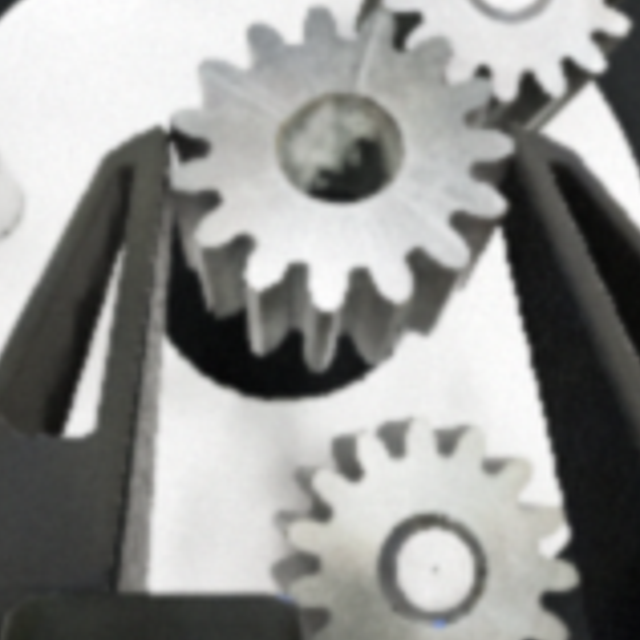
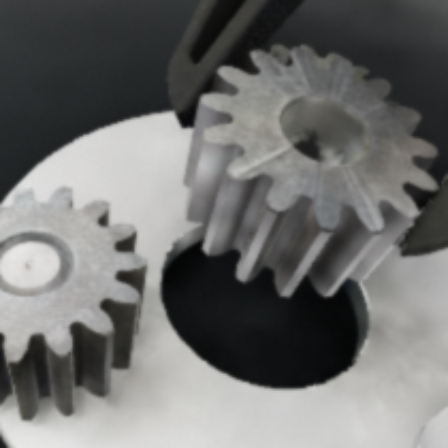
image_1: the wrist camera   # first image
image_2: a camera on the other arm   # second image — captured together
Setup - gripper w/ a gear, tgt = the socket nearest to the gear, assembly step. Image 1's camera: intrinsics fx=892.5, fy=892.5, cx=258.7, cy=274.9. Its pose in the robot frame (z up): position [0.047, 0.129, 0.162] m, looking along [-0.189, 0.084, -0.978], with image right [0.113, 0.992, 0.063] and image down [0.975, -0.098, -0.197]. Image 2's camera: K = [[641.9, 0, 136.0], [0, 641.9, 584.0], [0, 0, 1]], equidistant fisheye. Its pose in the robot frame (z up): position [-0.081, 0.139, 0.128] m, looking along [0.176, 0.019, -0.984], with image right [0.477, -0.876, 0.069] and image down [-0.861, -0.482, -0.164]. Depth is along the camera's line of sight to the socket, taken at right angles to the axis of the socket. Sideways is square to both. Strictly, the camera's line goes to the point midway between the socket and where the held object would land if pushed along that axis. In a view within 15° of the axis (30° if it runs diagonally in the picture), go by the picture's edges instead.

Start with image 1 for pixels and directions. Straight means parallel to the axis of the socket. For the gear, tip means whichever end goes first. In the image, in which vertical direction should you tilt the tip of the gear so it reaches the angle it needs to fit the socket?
Up
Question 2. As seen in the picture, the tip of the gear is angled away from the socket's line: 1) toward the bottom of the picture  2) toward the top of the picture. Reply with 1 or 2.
1
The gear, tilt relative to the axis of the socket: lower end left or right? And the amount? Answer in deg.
5° right
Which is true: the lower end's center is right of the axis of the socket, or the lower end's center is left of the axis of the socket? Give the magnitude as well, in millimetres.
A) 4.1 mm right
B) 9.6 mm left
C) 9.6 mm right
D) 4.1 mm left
A
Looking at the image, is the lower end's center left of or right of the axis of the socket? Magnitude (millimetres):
4.1 mm right
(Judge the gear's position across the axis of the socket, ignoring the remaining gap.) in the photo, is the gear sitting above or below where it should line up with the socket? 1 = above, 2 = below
2
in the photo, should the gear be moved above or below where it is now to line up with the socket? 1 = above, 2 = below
1
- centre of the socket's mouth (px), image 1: x=284, y=257
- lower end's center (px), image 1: x=328, y=233
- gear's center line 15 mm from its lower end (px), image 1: x=334, y=188
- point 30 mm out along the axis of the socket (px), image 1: x=303, y=212
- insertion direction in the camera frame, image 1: [-0.06, 0.20, 0.98]
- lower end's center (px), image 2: x=287, y=206
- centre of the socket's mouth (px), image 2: x=268, y=293
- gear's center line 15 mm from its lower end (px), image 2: x=307, y=165
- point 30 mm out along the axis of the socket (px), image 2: x=306, y=209
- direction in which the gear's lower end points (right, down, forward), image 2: [-0.04, -0.02, 1.00]
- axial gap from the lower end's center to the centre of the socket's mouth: 26.0 mm
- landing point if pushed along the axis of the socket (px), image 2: x=257, y=279
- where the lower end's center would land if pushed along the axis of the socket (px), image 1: x=307, y=269
